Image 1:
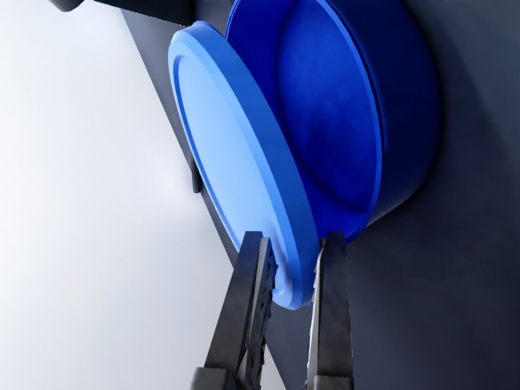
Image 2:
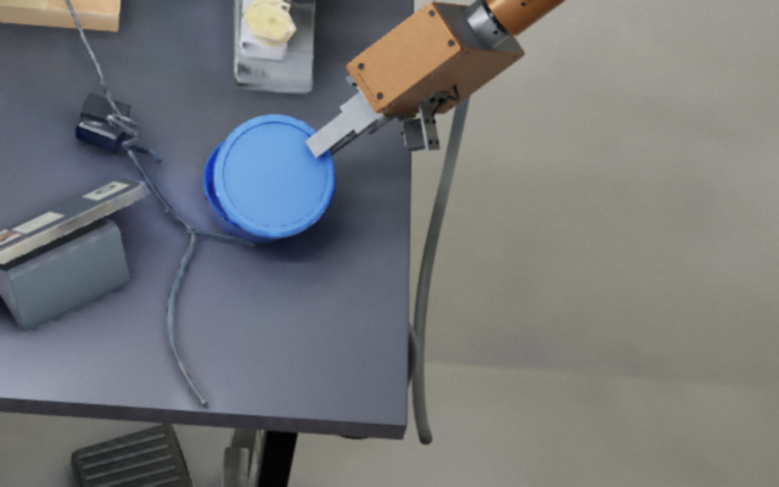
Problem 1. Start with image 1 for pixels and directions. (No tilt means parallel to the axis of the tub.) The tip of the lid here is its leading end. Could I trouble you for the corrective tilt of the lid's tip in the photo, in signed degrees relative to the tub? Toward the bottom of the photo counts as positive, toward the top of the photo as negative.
+4°

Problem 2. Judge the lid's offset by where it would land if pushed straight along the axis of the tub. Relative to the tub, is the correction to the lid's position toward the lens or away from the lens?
Toward the lens

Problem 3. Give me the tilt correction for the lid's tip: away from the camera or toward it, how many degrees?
Away from the camera, 10°

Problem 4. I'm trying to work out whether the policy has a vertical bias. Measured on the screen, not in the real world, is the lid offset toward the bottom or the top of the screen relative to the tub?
Bottom

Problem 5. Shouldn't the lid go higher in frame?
Yes

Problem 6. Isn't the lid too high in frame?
No
